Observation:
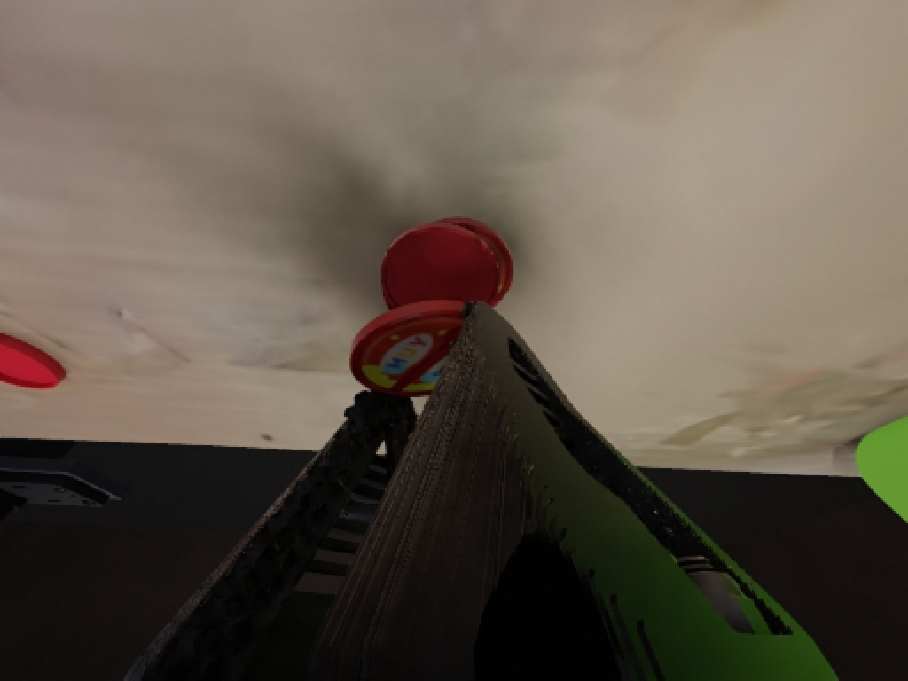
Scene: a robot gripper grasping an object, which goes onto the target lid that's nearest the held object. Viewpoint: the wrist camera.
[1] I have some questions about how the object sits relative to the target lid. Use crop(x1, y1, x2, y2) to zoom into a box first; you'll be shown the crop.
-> crop(250, 120, 570, 440)
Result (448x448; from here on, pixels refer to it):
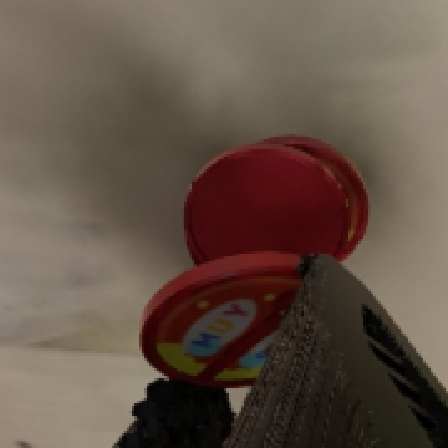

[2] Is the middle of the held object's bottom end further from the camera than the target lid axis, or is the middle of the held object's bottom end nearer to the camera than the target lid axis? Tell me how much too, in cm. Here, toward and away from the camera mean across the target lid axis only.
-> Further, 0.24 cm

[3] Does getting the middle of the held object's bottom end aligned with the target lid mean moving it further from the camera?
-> No

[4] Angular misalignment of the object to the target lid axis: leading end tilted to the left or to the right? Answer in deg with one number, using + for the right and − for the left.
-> -13

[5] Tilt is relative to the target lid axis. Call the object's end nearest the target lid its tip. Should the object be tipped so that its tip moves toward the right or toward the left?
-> Its tip should move toward the right.

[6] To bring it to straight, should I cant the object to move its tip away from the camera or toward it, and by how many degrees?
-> Tip away from the camera, 9°

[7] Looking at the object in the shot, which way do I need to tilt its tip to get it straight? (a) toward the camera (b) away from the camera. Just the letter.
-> b
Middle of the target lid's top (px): x=267, y=230
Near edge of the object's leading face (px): x=261, y=252
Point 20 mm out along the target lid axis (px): x=263, y=272
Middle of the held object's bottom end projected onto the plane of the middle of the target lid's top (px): x=259, y=236
